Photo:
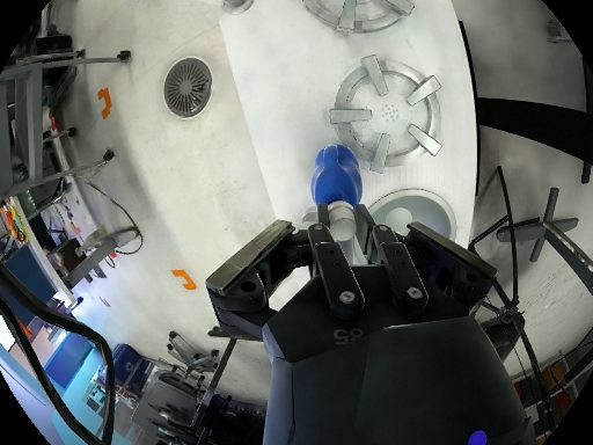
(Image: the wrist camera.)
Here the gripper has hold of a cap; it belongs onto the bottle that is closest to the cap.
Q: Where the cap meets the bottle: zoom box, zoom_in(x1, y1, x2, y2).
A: zoom_in(270, 150, 390, 270)
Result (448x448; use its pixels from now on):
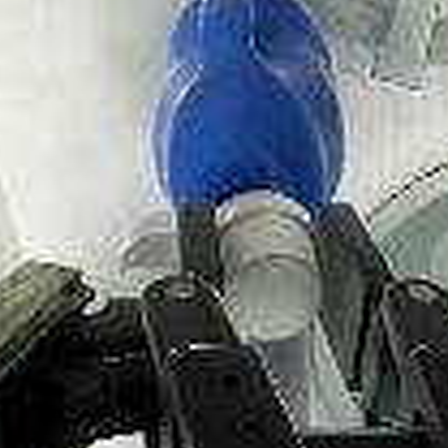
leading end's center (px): (258, 244)
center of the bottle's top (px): (244, 218)
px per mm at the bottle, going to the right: 4.4
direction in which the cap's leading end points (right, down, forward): [0.05, -0.46, 0.89]
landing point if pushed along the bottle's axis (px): (259, 216)
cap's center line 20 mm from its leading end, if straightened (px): (256, 293)

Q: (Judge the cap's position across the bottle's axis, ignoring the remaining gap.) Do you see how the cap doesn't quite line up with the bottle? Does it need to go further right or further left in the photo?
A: It needs to go further left.

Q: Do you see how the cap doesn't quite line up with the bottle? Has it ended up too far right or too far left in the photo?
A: It's ended up too far right.

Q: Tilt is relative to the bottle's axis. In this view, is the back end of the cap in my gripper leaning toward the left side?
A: No

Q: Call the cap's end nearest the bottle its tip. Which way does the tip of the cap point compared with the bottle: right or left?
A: Left
